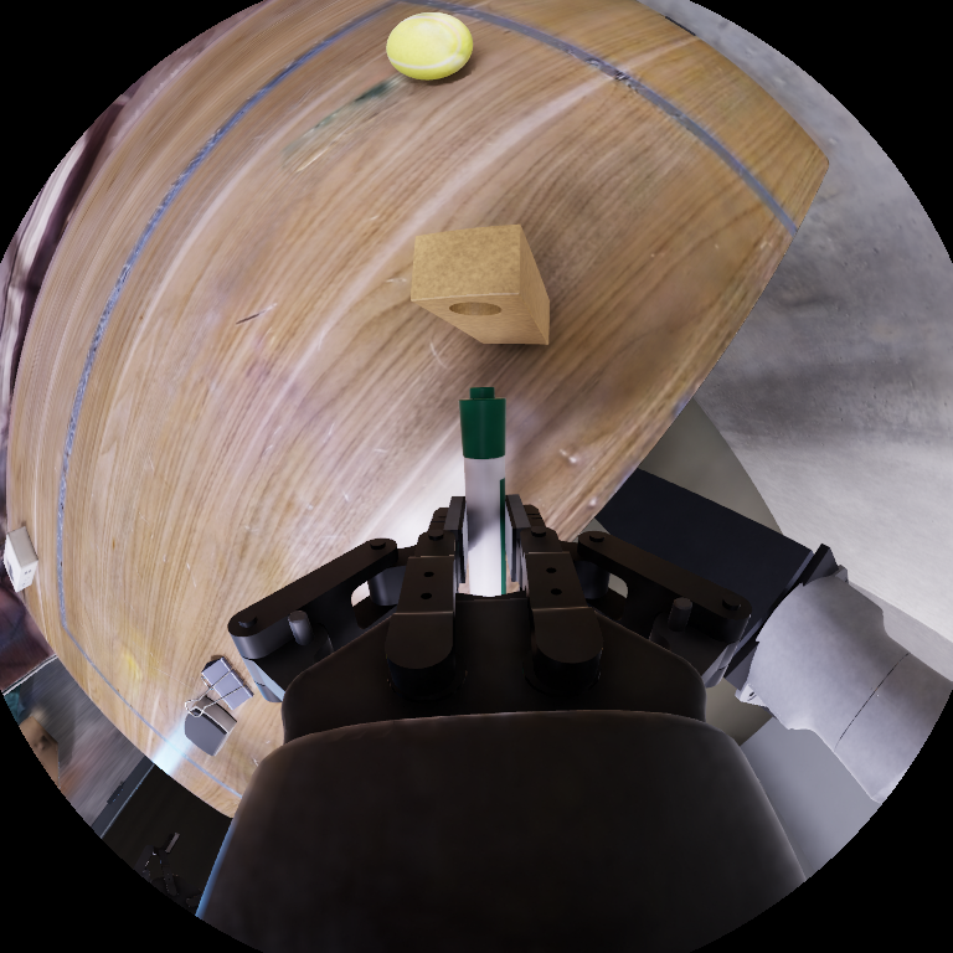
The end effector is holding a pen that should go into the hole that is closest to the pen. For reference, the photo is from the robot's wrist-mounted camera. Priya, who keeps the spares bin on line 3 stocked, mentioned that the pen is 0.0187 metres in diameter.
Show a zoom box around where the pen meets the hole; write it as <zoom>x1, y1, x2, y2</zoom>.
<zoom>330, 220, 640, 530</zoom>
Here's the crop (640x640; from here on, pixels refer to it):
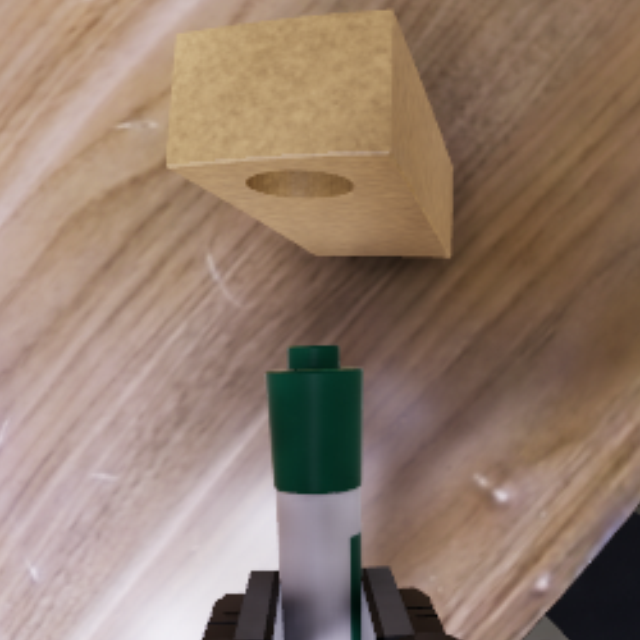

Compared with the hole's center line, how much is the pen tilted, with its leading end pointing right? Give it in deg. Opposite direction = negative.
-4

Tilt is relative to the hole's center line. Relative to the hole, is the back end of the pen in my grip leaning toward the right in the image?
Yes

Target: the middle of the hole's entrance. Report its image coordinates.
[300, 185]

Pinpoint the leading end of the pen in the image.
[313, 345]

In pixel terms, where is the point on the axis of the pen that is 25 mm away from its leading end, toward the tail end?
[317, 475]

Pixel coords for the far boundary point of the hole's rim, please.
[300, 198]

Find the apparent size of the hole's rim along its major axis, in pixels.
109

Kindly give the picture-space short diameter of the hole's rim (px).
28

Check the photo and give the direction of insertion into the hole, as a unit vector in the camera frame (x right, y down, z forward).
[0.04, -0.98, -0.20]

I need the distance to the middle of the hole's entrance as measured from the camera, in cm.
14.7 cm

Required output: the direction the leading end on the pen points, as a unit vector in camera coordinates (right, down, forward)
[-0.04, -0.97, -0.25]

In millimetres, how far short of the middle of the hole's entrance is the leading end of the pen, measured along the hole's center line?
31 mm

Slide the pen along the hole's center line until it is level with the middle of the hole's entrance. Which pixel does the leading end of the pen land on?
[319, 185]
